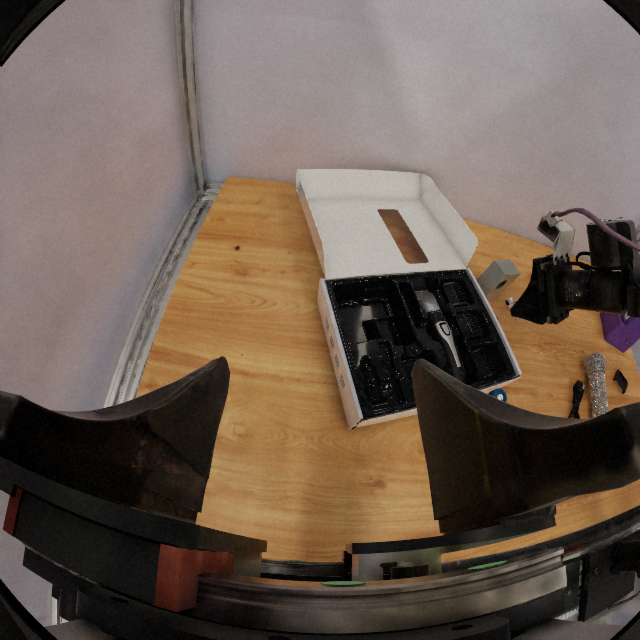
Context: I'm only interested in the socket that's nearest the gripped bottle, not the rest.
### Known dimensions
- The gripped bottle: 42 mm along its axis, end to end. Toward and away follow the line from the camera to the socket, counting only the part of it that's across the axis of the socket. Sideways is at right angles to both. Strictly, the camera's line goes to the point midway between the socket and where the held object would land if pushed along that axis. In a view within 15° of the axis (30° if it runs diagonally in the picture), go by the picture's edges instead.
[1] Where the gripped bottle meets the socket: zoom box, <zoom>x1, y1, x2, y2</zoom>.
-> <zoom>460, 270, 560, 370</zoom>
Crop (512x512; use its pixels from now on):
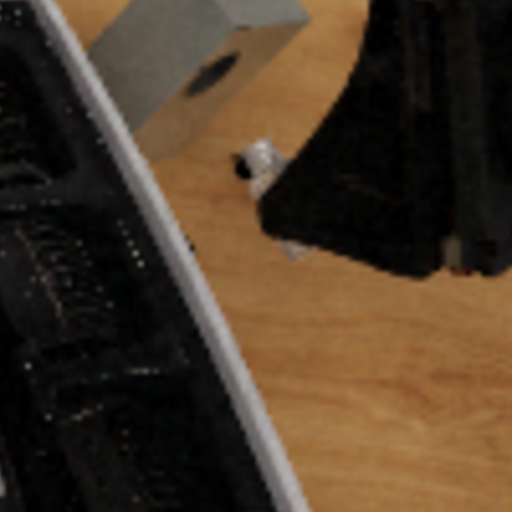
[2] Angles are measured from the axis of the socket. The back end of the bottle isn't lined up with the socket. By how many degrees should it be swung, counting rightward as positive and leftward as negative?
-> +5°
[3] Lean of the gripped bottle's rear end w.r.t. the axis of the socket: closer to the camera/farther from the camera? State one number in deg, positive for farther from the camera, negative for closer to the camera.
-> 4
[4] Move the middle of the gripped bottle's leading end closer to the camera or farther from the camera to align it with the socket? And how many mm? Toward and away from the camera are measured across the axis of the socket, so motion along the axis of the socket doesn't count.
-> Hard to tell from this view: probably between 5.0 mm farther and 35.0 mm farther. I'd look again from closer, or from another side.
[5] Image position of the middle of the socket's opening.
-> (211, 75)
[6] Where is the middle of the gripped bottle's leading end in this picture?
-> (255, 144)
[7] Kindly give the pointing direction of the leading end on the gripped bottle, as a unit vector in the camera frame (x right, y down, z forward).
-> [-0.37, -0.86, 0.34]
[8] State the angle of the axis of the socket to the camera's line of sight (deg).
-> 75
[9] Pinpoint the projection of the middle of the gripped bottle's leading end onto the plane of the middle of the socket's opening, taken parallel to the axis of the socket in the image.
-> (203, 71)
